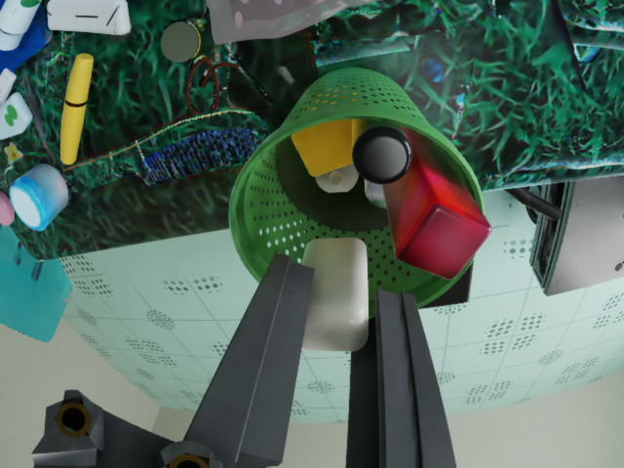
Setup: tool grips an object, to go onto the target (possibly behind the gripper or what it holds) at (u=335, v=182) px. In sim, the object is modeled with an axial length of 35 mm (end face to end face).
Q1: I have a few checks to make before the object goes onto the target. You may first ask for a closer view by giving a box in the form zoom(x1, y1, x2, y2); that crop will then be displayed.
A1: zoom(240, 140, 430, 330)
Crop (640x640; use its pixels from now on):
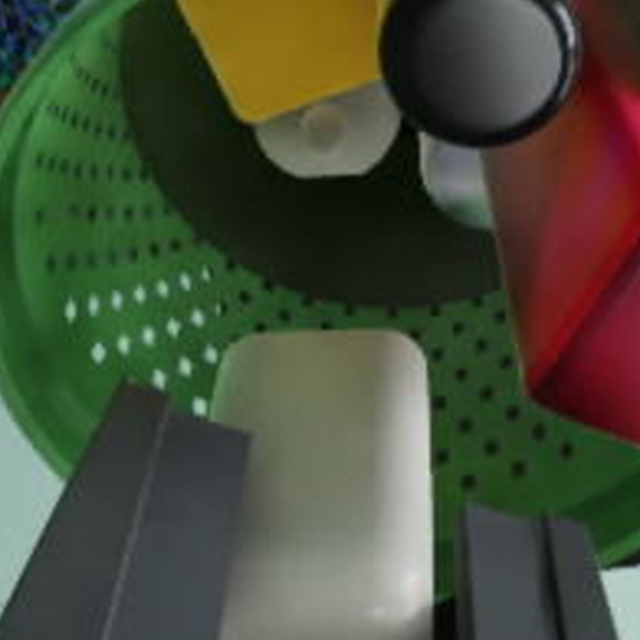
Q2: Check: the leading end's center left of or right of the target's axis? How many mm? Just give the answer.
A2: right, 3.3 mm
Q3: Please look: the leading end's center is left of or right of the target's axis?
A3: right
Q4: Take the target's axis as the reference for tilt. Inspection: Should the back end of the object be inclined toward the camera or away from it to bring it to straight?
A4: The back end should be inclined 4° away from the camera.
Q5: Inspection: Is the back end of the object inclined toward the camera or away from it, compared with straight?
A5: The back end is inclined 4° toward the camera.
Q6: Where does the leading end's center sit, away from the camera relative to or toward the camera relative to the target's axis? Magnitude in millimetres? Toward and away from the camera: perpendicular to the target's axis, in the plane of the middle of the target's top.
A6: away, 5.5 mm
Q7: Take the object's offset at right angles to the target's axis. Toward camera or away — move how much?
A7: 5.5 mm toward the camera.
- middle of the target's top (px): (322, 141)
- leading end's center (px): (326, 408)
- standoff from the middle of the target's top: 48.4 mm
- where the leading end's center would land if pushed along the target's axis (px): (343, 176)
